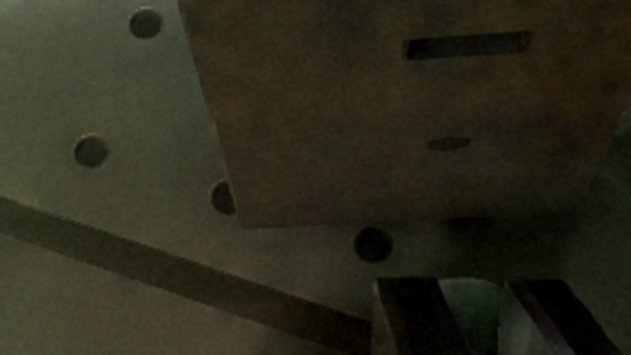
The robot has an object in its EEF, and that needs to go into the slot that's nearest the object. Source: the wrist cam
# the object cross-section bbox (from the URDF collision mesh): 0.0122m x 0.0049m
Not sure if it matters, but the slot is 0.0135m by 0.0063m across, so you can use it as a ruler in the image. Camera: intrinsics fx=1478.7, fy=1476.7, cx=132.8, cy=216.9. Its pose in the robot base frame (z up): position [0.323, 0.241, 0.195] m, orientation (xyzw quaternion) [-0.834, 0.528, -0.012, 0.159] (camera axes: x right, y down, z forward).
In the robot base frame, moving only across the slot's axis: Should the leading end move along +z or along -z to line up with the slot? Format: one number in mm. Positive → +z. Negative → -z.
7.6
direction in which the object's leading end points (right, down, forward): [-0.02, -0.97, 0.23]

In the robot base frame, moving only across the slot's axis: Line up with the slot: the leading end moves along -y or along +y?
-y
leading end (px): (453, 281)

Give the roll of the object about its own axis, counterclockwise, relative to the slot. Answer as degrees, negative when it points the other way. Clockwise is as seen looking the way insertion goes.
-12
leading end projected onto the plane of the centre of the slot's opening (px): (437, 71)
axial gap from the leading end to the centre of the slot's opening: 26.7 mm

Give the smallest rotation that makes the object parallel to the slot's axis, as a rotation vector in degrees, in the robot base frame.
[-1, 3, 0]

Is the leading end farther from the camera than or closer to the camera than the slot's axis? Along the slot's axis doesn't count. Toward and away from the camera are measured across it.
farther
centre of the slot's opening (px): (465, 46)
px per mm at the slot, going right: 8.7

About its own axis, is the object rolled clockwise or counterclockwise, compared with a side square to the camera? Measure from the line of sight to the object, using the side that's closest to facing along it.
clockwise

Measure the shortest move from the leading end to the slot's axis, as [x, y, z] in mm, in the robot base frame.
[1.4, -2.6, 7.6]
